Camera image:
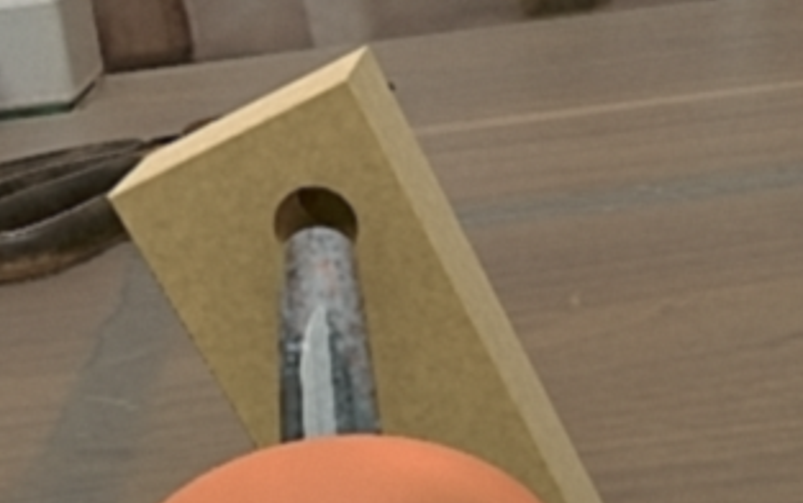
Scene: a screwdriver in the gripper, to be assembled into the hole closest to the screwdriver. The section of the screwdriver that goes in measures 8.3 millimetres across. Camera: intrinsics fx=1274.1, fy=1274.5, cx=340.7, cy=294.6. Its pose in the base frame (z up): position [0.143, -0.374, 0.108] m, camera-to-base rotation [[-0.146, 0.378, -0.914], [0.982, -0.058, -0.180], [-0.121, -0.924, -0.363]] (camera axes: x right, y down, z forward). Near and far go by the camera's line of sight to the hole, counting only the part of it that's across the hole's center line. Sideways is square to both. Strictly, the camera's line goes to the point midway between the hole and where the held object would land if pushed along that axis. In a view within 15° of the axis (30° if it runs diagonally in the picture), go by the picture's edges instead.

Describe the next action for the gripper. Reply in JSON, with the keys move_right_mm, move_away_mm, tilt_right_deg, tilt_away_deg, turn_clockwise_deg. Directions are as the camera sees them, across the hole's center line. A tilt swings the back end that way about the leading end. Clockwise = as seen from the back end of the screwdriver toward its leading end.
{"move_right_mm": -1.9, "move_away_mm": 3.4, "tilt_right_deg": -14, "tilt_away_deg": -3, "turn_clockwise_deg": 0}
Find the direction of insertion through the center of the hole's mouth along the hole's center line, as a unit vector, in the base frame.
[-1.00, 0.00, 0.00]
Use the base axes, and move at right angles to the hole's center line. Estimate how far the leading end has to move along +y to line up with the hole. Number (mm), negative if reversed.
-3.4
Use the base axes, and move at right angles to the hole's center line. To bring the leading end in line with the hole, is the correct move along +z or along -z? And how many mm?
-z, 1.9 mm
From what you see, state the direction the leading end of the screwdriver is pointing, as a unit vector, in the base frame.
[-0.97, -0.18, 0.16]
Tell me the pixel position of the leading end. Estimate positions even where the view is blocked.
(317, 263)
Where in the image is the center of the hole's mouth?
(315, 227)
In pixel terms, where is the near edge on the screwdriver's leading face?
(334, 229)
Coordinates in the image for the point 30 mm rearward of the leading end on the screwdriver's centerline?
(332, 444)
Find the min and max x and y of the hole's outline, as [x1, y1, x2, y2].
[273, 186, 358, 267]
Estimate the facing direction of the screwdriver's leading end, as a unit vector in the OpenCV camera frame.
[-0.05, -0.51, 0.86]
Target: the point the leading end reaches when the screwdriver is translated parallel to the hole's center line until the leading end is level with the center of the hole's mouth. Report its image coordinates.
(342, 209)
